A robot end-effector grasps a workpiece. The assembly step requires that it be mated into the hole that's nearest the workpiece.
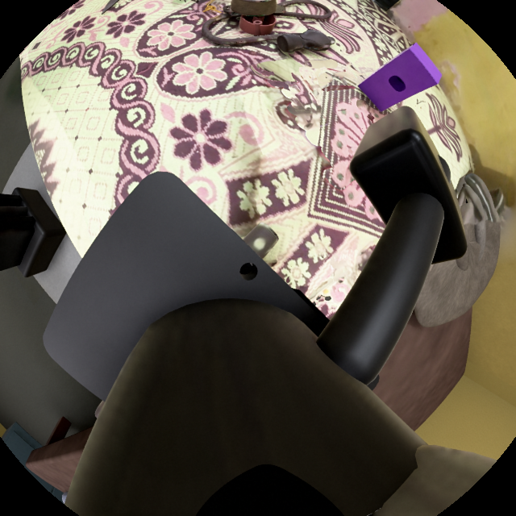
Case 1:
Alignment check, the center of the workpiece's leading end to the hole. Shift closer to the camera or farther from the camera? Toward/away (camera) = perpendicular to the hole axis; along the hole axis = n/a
closer
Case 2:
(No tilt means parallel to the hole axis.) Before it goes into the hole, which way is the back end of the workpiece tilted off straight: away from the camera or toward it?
The back end is tilted 8° toward the camera.
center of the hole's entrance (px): [397, 83]
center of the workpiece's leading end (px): [269, 230]
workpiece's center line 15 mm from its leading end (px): [256, 245]
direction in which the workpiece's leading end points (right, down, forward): [0.66, -0.73, 0.16]
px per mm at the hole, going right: 0.9
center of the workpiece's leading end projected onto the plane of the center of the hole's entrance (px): [388, 88]
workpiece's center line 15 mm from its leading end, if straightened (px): [256, 246]
